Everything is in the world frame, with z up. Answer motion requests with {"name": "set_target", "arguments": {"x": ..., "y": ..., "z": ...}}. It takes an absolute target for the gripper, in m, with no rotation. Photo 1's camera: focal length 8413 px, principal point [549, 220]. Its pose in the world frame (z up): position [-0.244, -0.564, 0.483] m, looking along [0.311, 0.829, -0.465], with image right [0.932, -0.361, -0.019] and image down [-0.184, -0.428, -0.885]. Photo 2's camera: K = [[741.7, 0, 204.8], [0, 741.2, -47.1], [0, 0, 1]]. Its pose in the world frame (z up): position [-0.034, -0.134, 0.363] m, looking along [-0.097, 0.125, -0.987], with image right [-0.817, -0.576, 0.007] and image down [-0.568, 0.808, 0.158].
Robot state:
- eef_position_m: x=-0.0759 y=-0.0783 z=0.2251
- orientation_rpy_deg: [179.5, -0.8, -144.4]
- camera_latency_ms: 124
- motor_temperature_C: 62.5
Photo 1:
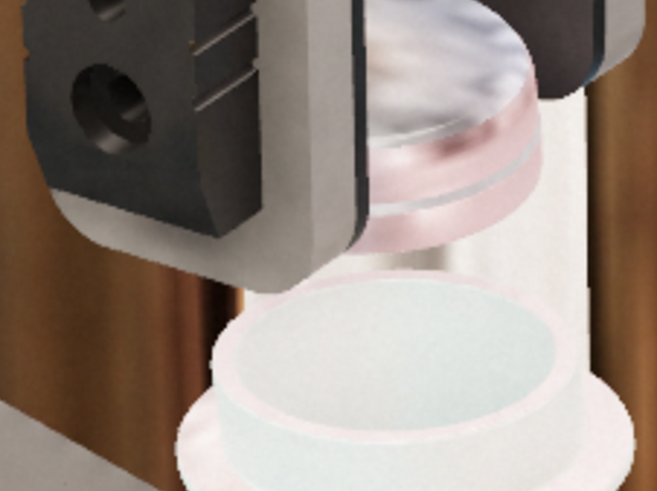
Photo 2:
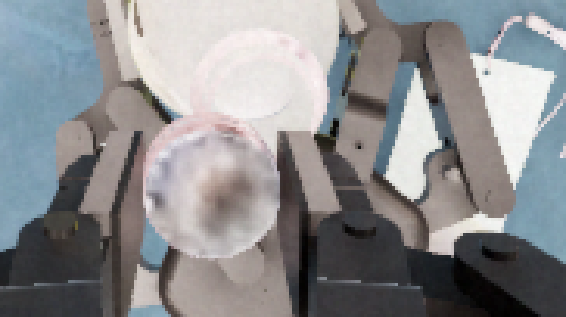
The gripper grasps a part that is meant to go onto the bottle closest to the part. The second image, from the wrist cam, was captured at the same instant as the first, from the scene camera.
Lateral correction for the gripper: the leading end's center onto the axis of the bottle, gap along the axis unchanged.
{"name": "set_target", "arguments": {"x": -0.0781, "y": -0.0953, "z": 0.2251}}

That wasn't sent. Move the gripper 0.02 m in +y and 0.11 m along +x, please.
{"name": "set_target", "arguments": {"x": 0.0341, "y": -0.0583, "z": 0.2251}}
